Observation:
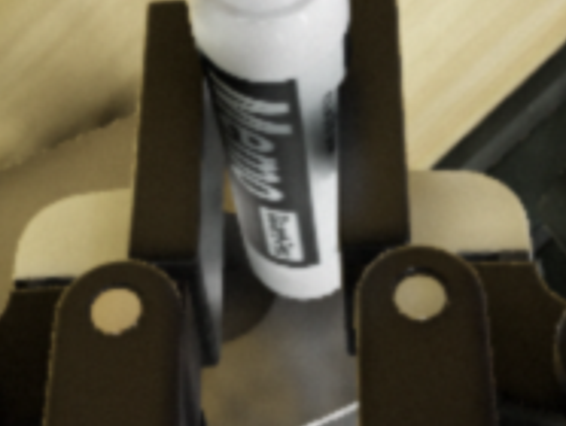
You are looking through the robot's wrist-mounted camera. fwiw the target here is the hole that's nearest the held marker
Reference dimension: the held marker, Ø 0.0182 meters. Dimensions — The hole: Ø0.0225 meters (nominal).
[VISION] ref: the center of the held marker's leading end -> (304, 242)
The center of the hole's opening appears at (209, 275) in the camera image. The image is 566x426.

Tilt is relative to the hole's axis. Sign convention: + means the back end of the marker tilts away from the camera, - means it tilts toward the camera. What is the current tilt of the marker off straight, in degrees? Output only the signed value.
-3.7
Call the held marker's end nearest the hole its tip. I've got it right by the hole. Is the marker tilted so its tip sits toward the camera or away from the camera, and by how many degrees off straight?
Tip away from the camera, 3.7°
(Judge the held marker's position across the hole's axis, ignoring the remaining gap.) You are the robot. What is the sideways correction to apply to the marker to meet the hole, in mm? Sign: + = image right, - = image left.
-15.8 mm
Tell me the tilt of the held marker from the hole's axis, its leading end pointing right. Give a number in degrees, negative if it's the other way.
1.3
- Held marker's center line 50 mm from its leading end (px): (286, 122)
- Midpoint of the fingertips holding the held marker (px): (276, 52)
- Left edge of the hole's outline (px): (140, 289)
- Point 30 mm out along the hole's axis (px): (189, 203)
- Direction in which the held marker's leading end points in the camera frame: [0.06, 0.46, 0.88]
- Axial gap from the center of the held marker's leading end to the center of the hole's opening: 7.8 mm
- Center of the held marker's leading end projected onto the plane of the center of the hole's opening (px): (306, 260)
